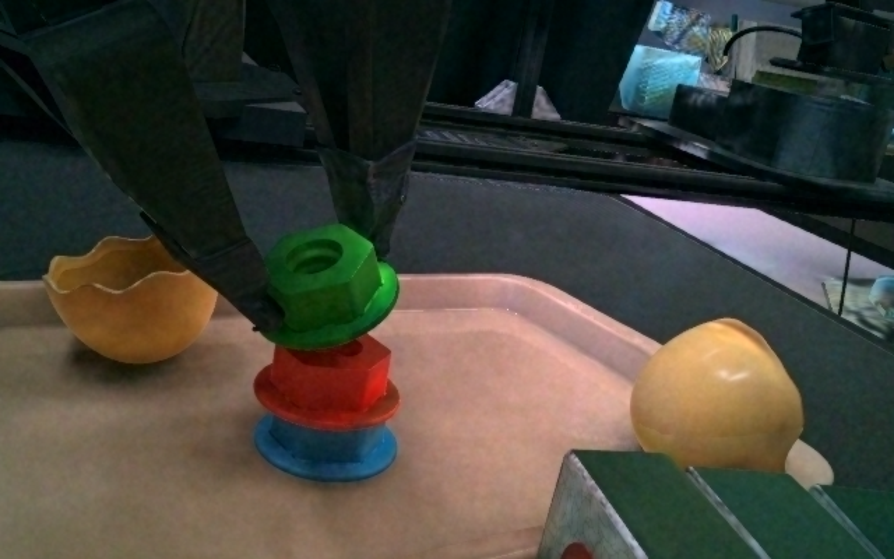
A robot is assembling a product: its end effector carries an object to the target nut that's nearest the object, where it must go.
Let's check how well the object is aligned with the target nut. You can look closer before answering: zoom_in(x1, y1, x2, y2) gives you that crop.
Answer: zoom_in(180, 200, 450, 470)
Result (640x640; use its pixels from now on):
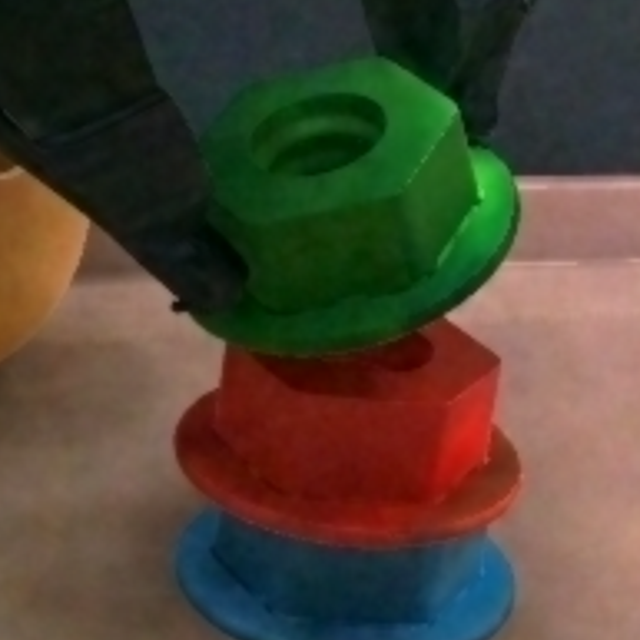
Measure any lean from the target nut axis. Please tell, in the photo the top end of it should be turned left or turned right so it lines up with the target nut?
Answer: right
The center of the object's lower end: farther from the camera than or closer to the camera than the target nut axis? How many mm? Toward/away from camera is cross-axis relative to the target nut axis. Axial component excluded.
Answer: 4.4 mm farther
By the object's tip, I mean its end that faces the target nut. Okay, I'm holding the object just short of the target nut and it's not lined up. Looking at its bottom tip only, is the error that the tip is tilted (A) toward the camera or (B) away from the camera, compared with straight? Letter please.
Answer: B
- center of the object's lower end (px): [348, 241]
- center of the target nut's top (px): [366, 342]
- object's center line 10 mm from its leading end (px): [325, 160]
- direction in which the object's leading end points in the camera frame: [0.14, 0.79, 0.60]
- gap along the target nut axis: 8.4 mm
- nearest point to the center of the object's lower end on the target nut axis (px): [379, 262]
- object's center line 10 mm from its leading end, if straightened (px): [362, 145]
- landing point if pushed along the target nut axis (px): [337, 320]
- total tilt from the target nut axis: 26 degrees
